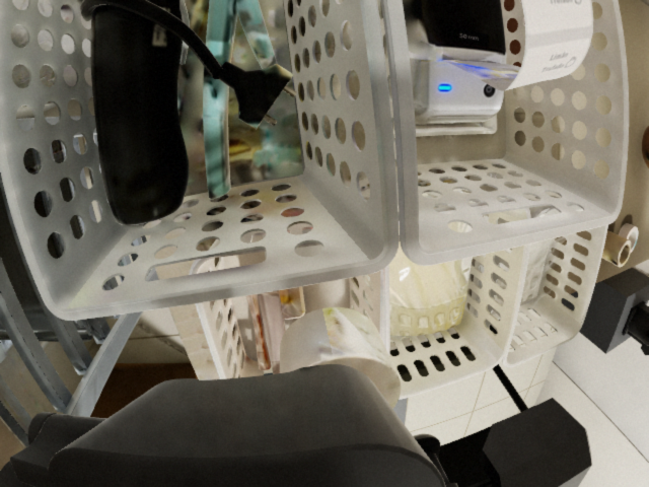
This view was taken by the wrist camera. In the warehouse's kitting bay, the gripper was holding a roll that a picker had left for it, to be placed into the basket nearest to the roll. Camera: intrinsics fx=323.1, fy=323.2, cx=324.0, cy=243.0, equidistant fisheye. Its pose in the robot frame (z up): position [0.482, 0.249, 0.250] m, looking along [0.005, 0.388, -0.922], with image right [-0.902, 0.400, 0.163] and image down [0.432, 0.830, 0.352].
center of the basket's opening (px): (300,352)
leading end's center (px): (330,350)
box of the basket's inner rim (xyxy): [189, 236, 382, 427]
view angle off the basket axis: 40°
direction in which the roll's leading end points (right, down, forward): [-0.12, -0.35, 0.93]
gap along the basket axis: 0.0259 m
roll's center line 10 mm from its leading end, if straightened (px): (333,360)
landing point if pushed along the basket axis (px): (323,325)
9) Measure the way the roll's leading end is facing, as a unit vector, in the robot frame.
[-0.04, 0.02, -1.00]
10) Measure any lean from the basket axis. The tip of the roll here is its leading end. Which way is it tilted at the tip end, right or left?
right
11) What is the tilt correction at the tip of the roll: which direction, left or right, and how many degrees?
Left, 2°
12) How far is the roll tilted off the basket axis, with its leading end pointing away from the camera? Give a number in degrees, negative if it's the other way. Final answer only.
1
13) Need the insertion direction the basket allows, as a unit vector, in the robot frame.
[0.00, 0.00, -1.00]
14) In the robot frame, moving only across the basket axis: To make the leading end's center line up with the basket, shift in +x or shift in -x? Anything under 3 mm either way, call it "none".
+x
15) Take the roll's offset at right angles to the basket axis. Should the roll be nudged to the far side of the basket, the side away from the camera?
Yes
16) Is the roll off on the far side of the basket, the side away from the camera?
No
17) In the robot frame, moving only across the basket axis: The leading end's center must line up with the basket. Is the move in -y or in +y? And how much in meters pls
+y, 0.0129 m
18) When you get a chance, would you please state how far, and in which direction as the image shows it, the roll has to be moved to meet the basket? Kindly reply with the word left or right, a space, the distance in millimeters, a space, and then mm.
left 19.1 mm
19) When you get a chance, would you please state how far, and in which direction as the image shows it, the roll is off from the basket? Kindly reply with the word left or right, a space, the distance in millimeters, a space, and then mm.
right 19.1 mm
